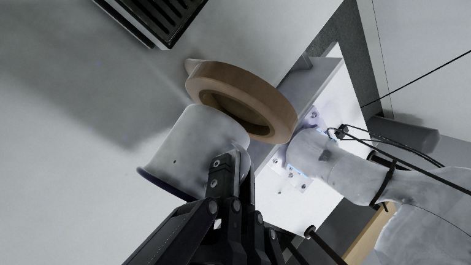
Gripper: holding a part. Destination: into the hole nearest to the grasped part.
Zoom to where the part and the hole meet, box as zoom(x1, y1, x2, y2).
zoom(160, 50, 340, 230)
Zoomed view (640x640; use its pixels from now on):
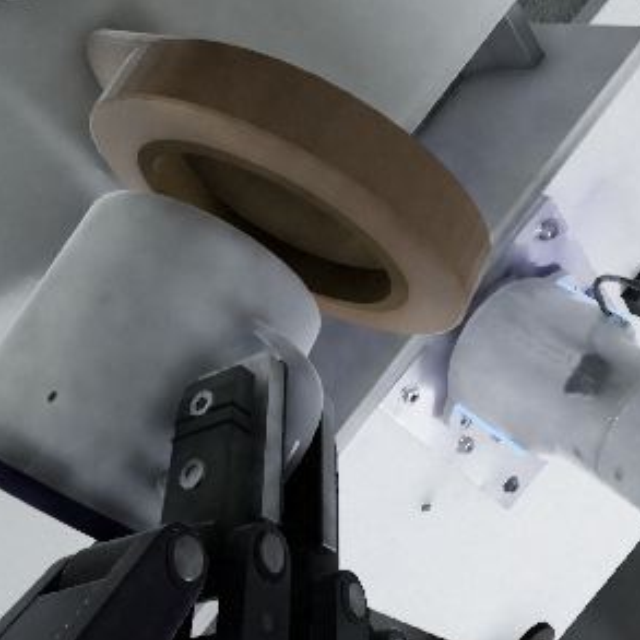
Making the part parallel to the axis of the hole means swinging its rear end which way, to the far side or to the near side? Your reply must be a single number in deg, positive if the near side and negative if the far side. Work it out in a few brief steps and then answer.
If it were straight, the part would be seen about 77° from end-on
It's seen about 71° from end-on
Its rear end leans 77 - 71 = 6° to the near side, so its leading end points to the far side
Answer: -6
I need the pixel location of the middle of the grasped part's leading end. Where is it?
[211, 263]
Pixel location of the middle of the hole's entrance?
[269, 235]
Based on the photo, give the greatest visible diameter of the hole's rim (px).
269 px
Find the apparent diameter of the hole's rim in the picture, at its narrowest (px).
83 px
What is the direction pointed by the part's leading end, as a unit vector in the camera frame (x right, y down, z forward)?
[0.44, -0.83, 0.33]
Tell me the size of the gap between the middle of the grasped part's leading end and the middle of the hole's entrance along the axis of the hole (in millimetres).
15.0 mm
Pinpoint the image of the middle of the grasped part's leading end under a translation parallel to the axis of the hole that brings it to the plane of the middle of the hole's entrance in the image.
[234, 224]
